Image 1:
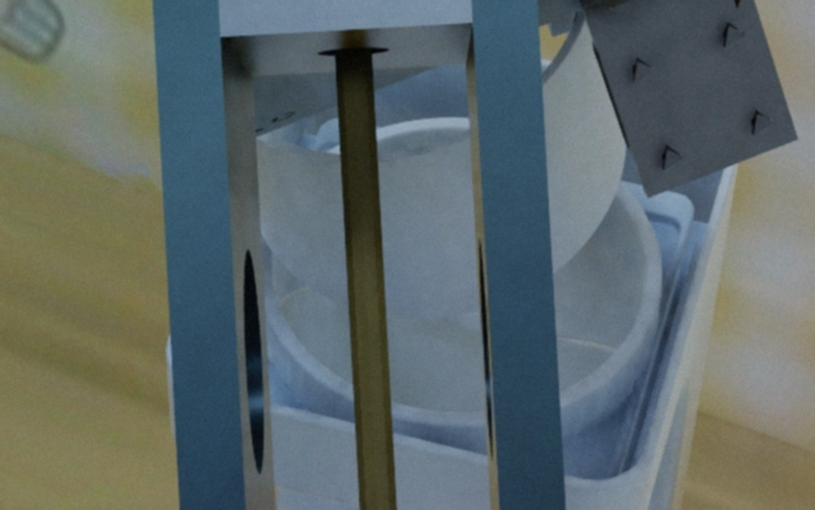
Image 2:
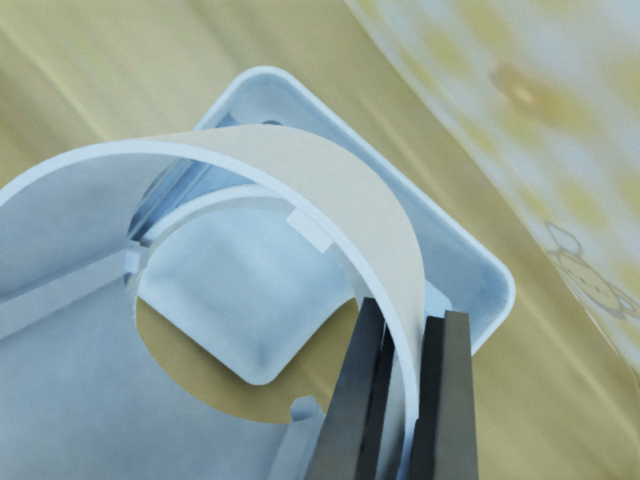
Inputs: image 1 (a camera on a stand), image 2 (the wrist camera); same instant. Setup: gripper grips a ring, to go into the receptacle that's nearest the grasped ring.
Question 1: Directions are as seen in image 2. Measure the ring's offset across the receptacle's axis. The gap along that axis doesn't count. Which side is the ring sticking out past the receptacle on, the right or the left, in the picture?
left

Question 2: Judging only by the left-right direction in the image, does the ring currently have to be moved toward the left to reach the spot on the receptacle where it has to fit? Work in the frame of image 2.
No

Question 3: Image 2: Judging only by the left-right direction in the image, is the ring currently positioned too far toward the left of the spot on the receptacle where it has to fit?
Yes

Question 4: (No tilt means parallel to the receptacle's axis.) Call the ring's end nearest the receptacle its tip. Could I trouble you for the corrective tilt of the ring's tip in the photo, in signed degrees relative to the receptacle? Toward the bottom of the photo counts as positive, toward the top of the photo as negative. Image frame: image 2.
+6°

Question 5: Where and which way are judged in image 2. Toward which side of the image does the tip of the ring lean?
Right

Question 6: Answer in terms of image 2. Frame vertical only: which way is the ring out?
Toward the top

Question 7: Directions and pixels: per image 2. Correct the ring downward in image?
Yes
